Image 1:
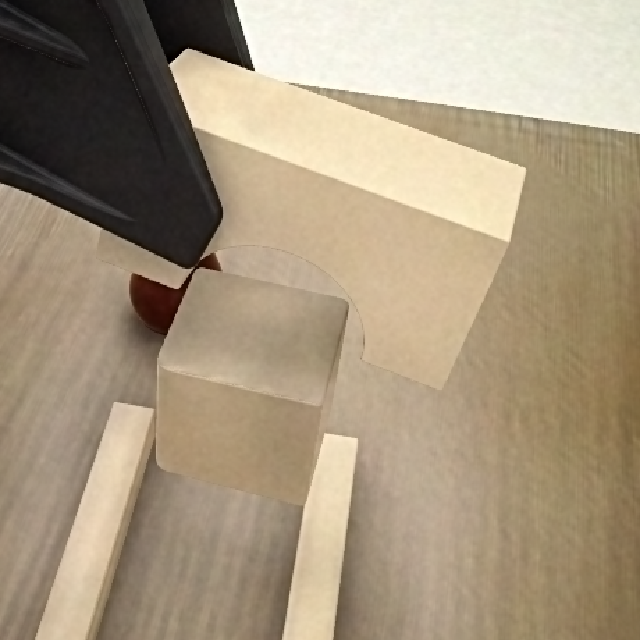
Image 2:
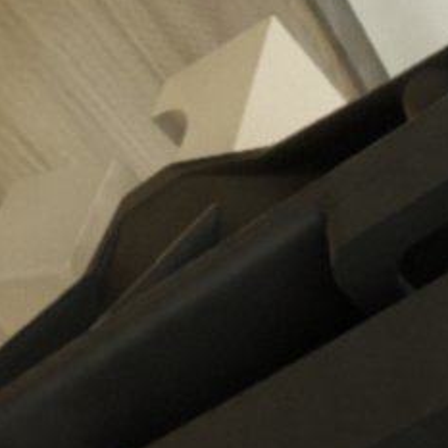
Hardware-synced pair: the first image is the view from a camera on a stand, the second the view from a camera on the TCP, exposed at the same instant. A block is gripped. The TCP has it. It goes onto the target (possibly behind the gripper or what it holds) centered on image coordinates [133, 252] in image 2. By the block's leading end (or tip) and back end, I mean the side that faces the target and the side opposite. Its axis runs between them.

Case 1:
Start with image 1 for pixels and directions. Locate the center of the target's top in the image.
(255, 331)
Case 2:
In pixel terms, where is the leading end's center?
(286, 284)
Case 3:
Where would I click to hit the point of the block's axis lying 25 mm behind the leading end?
(328, 158)
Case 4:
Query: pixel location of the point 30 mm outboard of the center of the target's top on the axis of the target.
(268, 199)
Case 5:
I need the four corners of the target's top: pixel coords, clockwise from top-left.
(196, 264), (353, 298), (321, 405), (151, 365)
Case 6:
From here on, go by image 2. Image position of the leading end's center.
(178, 221)
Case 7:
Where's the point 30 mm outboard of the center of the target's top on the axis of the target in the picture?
(265, 231)
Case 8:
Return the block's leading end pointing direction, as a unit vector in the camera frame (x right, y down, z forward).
[-0.77, 0.35, 0.54]
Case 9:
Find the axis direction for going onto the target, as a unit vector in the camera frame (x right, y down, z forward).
[-0.85, 0.11, 0.51]
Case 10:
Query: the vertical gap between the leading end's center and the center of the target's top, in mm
10.6 mm
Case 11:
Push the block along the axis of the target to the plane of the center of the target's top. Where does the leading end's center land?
(134, 229)
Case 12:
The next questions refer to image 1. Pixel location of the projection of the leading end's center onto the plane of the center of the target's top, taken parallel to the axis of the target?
(281, 328)
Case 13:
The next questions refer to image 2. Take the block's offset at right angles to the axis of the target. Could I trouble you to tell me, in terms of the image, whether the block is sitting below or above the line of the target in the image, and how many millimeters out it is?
Above, 4.5 mm
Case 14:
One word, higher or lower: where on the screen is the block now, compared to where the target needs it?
higher
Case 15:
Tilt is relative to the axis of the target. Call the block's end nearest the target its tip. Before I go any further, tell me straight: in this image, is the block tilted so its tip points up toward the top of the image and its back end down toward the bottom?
No
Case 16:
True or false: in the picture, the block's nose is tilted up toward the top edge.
False
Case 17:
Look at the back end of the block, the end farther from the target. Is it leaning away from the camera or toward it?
Toward it
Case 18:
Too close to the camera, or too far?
Too far.
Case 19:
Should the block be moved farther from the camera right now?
No
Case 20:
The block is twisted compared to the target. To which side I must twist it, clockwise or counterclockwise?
Counterclockwise
